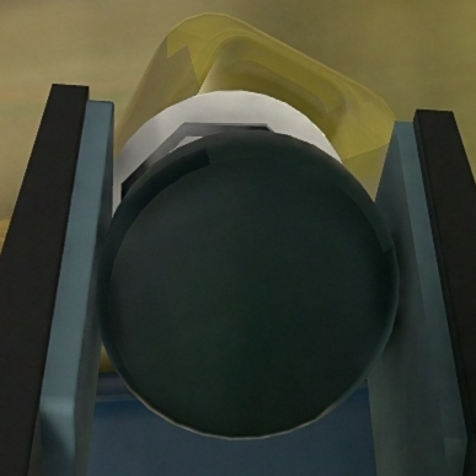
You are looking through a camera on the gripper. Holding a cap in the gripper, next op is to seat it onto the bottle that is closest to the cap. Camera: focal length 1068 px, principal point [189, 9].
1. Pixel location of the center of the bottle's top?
[222, 228]

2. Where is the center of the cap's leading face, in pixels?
[243, 272]

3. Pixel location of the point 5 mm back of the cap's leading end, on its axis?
[246, 285]

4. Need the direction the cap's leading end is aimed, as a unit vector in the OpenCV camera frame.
[0.00, -0.03, 1.00]

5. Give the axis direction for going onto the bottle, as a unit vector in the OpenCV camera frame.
[0.09, 0.05, 1.00]

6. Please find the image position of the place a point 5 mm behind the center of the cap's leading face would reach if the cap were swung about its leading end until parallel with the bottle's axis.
[241, 281]

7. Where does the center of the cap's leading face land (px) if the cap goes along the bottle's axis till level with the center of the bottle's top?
[246, 253]

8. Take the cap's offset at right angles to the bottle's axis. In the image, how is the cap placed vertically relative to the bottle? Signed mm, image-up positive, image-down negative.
-3 mm

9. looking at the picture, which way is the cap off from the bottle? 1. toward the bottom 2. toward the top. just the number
1

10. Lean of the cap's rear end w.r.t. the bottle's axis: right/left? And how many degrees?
Right, 5°

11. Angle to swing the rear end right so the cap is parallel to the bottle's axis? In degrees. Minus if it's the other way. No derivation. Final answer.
-5

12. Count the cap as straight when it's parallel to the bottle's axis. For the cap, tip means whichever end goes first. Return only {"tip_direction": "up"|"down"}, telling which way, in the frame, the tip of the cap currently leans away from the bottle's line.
{"tip_direction": "up"}

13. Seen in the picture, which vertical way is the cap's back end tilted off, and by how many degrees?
Down, 4°

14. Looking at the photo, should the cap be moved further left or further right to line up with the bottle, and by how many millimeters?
Further left, 3 mm

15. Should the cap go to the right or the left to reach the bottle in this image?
The left
